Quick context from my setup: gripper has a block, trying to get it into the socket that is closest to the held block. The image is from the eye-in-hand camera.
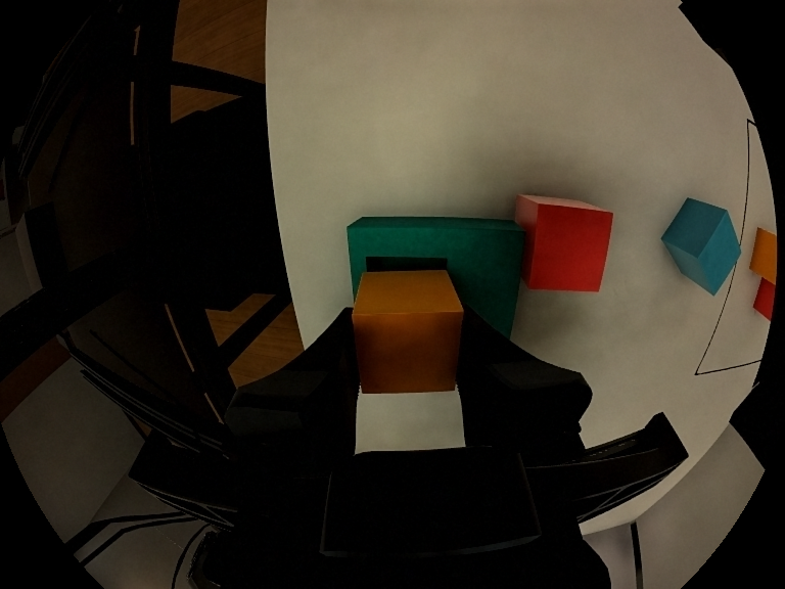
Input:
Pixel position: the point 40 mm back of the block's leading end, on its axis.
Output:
(408, 358)

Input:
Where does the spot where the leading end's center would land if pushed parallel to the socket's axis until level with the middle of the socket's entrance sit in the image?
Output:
(407, 300)

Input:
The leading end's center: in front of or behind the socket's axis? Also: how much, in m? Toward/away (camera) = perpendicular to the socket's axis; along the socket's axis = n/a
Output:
Behind, 0.0036 m

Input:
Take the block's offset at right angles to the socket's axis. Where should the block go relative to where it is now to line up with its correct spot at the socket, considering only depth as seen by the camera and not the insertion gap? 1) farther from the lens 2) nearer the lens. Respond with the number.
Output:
2

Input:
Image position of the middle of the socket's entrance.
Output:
(406, 294)

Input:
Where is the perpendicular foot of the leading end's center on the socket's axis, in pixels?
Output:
(404, 300)

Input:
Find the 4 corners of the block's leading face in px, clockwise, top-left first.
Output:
(362, 271), (446, 269), (443, 338), (368, 340)

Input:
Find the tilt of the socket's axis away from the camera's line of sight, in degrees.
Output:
27°

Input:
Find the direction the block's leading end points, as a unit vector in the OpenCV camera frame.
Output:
[0.01, -0.45, 0.90]

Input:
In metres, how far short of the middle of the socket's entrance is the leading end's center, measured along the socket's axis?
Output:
0.0072 m

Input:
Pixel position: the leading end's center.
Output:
(405, 307)

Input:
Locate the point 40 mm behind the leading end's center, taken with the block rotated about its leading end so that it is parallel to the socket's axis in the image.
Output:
(391, 356)

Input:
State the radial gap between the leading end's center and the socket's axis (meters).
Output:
0.0038 m
